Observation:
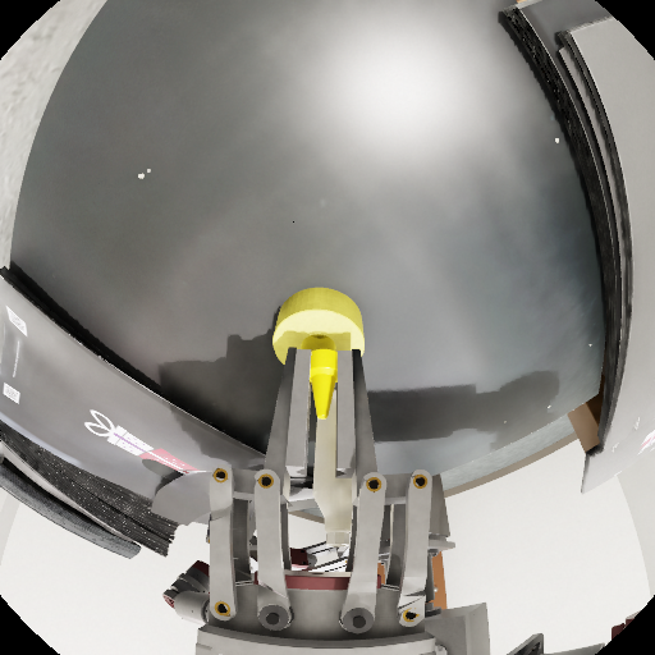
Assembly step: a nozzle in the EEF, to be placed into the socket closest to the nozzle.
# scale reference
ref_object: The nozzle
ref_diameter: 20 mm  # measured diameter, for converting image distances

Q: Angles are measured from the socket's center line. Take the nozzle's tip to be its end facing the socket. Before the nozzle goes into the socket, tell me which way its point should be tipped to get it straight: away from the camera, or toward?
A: Away
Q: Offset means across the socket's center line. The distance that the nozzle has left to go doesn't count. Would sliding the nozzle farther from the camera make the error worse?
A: No
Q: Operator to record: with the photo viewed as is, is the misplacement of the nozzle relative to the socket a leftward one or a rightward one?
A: Rightward
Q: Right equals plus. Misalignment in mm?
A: 4 mm
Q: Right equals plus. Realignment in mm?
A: -4 mm
